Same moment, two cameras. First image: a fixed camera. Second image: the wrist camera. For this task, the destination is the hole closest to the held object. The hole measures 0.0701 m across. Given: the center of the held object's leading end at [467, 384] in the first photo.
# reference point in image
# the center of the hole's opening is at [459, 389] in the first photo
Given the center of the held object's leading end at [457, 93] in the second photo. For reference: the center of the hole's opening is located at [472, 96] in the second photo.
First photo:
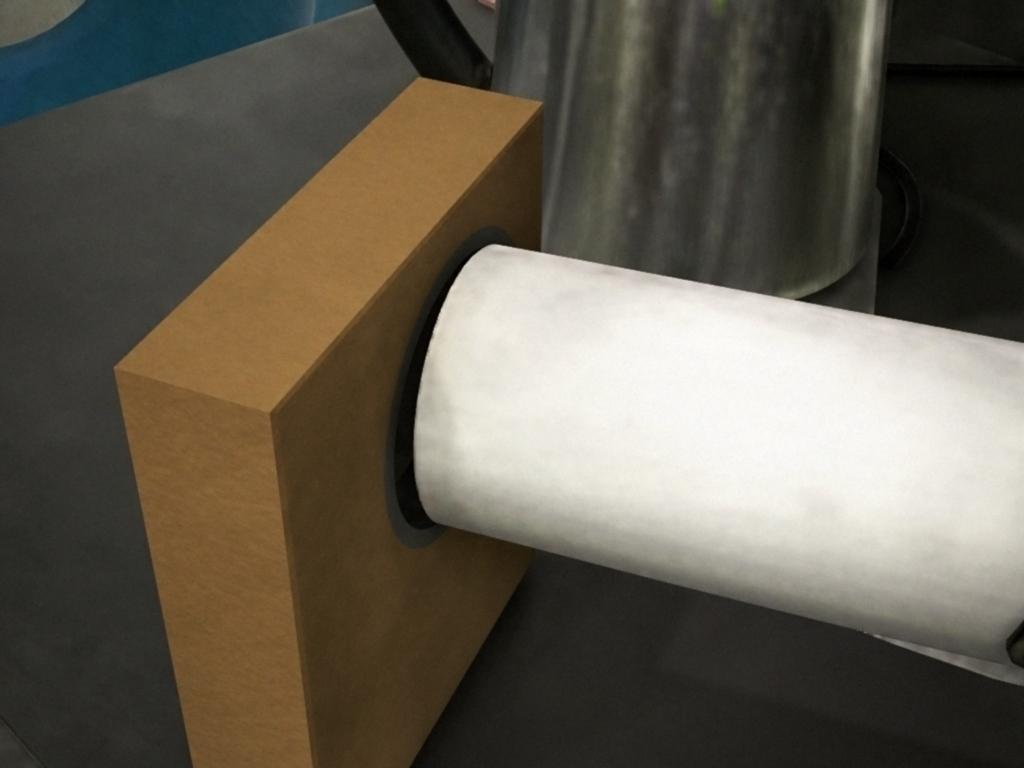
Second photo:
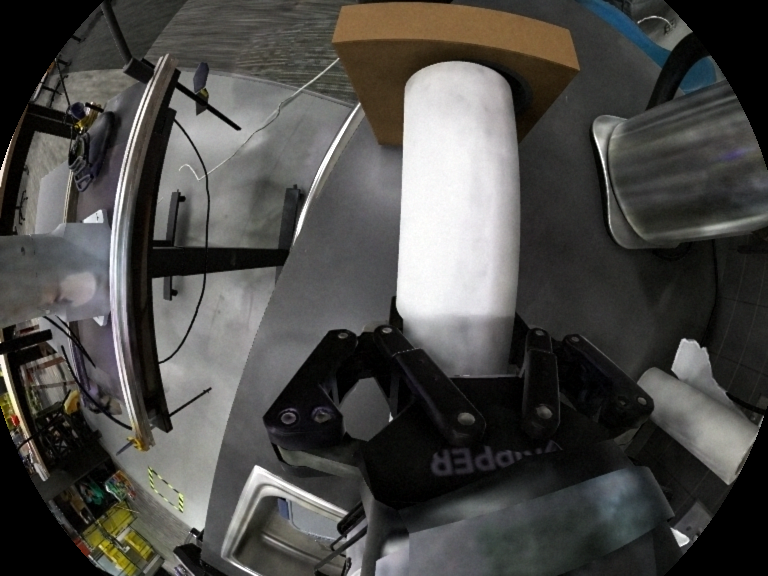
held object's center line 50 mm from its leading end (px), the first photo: [679, 429]
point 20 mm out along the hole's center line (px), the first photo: [535, 410]
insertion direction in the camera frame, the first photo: [-0.92, -0.25, 0.31]
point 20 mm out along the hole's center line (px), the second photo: [472, 121]
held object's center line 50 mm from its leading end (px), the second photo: [460, 166]
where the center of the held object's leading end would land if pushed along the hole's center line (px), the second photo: [458, 84]
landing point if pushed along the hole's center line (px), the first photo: [438, 376]
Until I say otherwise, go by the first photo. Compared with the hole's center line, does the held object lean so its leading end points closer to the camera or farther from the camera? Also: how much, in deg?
closer, 1.5 degrees
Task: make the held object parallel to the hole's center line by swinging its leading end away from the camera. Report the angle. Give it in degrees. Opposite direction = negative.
1.5
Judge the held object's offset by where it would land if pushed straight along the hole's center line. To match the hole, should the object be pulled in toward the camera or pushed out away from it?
Pushed out
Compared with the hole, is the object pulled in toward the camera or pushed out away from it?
Pulled in
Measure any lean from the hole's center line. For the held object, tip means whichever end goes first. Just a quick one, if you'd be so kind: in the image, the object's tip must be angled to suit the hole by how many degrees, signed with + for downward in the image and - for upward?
-3.1°
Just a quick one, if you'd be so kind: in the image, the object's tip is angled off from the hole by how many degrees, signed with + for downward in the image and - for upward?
+3.1°
